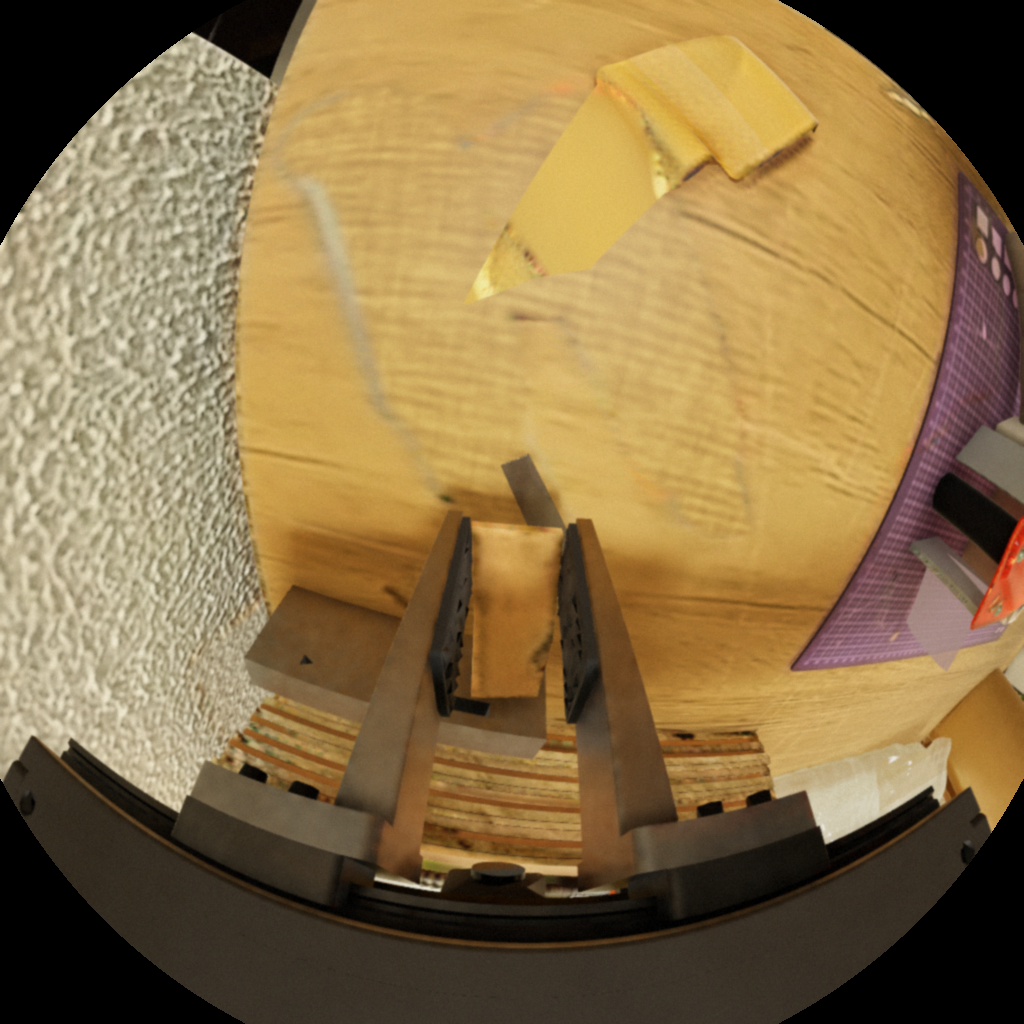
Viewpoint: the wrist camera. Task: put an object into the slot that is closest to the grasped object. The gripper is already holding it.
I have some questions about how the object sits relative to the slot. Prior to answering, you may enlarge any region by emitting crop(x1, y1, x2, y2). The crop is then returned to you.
crop(340, 470, 690, 820)
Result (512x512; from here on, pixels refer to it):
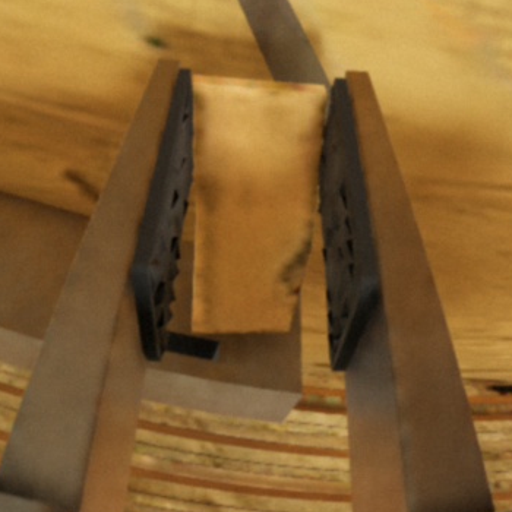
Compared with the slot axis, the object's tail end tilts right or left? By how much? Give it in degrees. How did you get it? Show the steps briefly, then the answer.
Leading end at (240, 329)
50 mm back along its center line: (254, 190)
If it were straight, that would be at (302, 193)
The difference has a component of 46.1 px left
At about 5.04 px/mm, that's 46.1 / 5.04 = 9.1 mm
Its tail end leans asin(9.1 / 50) = 10° that way, so its leading end points right
Answer: left, 10°
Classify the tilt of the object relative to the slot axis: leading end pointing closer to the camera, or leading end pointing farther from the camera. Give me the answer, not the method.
farther
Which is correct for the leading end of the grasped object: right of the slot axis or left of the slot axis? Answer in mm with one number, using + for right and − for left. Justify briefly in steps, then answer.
Leading end at (240, 329), slot at (166, 340)
Gap along the axis ≈ 12.4 mm
Pushed straight in, it lands at (229, 353)
Its miss has a component of 62.7 px right
Scale that way ≈ 3.72 px/mm
Offset = 62.7 / 3.72 = 16.9 mm
Answer: +16.9
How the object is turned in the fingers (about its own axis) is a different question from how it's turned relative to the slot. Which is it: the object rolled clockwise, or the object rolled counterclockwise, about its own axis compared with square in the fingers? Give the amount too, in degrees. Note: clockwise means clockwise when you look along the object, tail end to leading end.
counterclockwise, 7°
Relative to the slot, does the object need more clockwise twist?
Yes.
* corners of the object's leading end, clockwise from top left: (192, 325), (287, 323), (288, 332), (192, 335)
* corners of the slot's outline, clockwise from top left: (116, 318), (219, 341), (218, 361), (112, 338)
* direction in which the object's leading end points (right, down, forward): [-0.07, 0.86, 0.50]
